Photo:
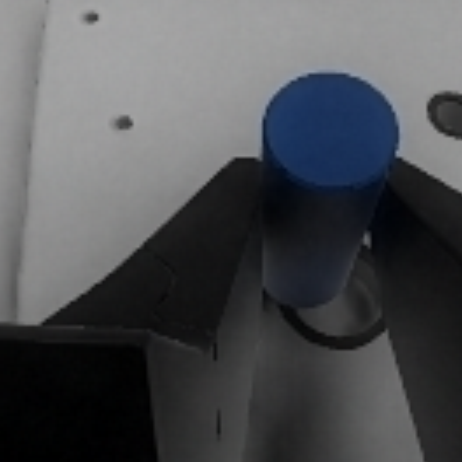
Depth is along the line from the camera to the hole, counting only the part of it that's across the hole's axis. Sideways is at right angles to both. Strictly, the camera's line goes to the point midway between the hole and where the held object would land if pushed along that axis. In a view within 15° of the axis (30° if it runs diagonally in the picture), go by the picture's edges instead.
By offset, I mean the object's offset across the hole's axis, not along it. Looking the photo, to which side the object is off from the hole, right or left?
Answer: Left

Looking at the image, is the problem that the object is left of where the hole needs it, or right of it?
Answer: It's left of it.

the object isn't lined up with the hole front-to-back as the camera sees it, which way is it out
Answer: back, away from the camera

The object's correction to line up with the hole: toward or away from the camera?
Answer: Toward

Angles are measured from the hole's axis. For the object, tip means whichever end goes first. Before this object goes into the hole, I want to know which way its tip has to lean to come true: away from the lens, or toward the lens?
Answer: Toward the lens
